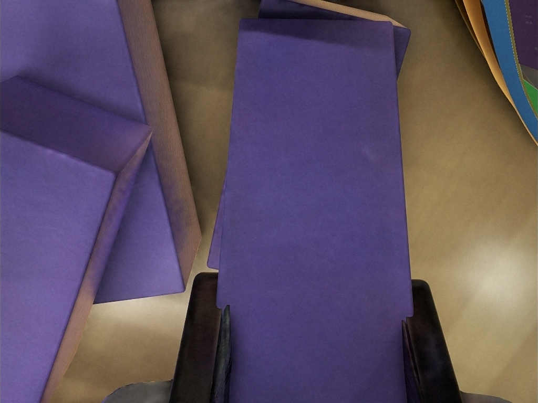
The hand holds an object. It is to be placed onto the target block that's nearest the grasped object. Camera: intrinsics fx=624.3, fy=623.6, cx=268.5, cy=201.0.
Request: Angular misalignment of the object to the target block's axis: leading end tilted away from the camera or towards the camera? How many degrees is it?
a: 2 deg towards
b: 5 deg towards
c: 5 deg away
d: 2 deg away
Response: c
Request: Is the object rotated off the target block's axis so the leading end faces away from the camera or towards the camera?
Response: Away
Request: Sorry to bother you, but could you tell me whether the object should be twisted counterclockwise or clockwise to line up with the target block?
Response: Clockwise
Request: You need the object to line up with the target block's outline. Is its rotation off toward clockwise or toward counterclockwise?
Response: It's off toward counterclockwise.
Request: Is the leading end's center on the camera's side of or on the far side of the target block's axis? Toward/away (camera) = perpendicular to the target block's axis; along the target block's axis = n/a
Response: Far side
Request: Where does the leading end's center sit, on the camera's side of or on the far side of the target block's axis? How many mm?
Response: 2.2 mm to the far side
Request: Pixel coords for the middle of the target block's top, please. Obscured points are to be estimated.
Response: (301, 158)
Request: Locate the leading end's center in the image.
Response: (309, 173)
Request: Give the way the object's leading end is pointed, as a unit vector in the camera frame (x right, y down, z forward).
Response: [0.03, -0.29, 0.96]
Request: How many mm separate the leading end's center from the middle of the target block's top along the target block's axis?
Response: 5.9 mm
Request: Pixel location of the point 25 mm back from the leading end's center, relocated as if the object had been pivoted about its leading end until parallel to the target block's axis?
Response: (313, 210)
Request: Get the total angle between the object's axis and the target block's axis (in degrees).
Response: 5
